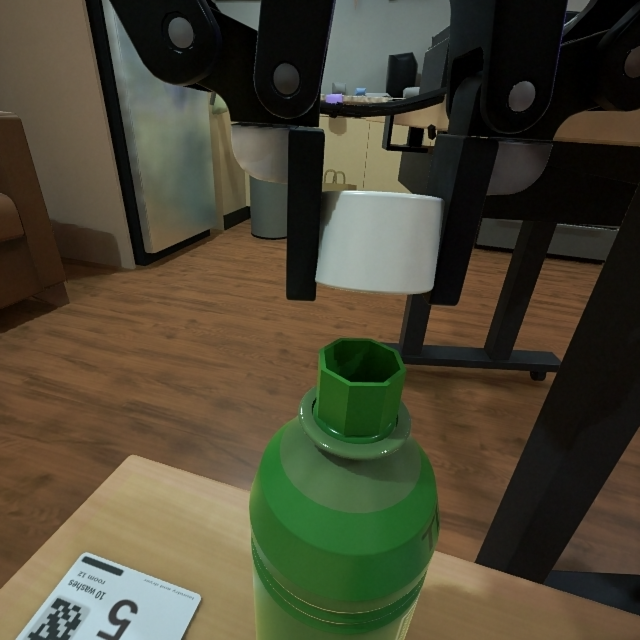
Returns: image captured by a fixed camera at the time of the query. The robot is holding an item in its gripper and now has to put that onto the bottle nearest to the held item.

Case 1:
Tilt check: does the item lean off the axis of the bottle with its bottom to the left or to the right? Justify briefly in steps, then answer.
Bottom at x=370, y=283
20 mm back along its center line: x=378, y=199
If it were straight, that would be at x=381, y=200
The difference has a component of 2.7 px to the left
At about 4.4 px/mm, that's 2.7 / 4.4 = 0.6 mm
Its top leans asin(0.6 / 20) = 2° that way, so its bottom points to the right
So: Right

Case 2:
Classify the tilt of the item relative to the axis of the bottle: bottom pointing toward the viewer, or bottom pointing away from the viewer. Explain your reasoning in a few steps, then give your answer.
If it were straight, the item would be seen about 68° from end-on
It's seen about 81° from end-on
Its top leans 81 - 68 = 13° away from the viewer, so its bottom points toward the viewer
So: Toward

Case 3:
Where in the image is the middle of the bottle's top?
x=361, y=359

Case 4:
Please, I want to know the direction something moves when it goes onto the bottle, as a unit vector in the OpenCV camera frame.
[-0.05, 0.88, 0.47]

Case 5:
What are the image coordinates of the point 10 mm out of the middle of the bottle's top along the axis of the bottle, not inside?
x=365, y=328

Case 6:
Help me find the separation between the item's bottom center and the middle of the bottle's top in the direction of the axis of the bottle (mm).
22.7 mm

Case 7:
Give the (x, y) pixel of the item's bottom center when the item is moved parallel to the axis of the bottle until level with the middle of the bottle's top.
x=361, y=359

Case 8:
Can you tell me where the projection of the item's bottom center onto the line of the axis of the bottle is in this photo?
x=371, y=283
